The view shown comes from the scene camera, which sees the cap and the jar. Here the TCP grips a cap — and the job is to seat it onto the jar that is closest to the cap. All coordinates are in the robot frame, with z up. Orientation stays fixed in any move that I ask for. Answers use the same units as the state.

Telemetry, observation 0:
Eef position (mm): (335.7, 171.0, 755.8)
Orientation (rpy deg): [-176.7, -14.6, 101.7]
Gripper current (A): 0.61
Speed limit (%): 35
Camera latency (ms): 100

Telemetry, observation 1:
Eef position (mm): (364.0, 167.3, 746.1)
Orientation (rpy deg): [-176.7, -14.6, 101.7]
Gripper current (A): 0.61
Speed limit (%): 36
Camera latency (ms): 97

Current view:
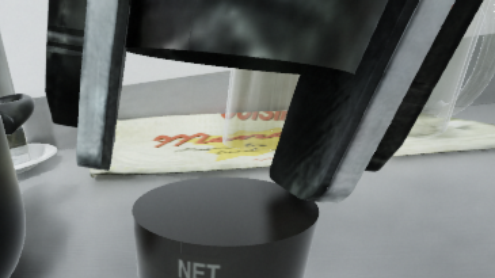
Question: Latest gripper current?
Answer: 0.61 A
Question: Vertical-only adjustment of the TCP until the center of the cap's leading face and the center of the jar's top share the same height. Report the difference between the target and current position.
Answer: (0.0, 0.0, -28.8)
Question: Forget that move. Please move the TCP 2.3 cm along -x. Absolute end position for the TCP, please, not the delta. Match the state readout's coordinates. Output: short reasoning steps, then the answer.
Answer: Now at (364.0, 167.3, 746.1)
Move by (-23.0, 0.0, 0.0)
x: 364.0 - 23.0 = 341.0
y: 167.3 + 0.0 = 167.3
z: 746.1 + 0.0 = 746.1
=> (341.0, 167.3, 746.1)
